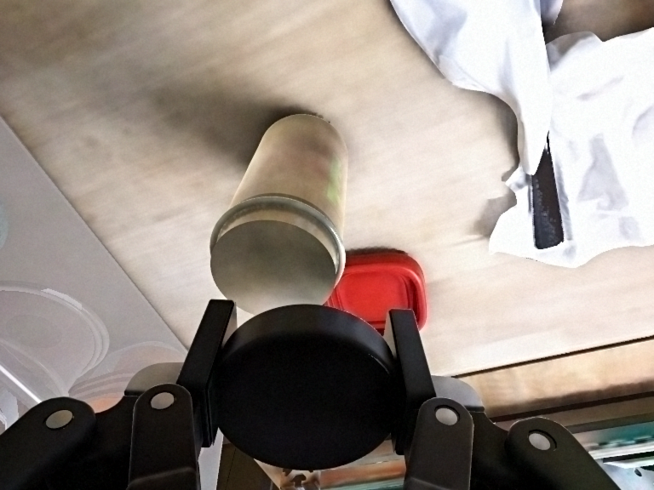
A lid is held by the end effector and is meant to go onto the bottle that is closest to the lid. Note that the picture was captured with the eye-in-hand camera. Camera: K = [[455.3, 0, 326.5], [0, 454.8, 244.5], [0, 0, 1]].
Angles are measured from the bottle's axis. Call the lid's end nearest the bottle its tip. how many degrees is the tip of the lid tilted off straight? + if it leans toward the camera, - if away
-9°

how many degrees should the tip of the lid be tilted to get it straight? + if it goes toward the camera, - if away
+9°

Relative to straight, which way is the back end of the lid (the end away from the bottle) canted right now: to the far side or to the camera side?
Camera side

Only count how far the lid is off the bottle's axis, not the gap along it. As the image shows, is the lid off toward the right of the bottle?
Yes

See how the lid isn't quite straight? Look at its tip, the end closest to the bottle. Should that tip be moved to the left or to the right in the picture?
Right
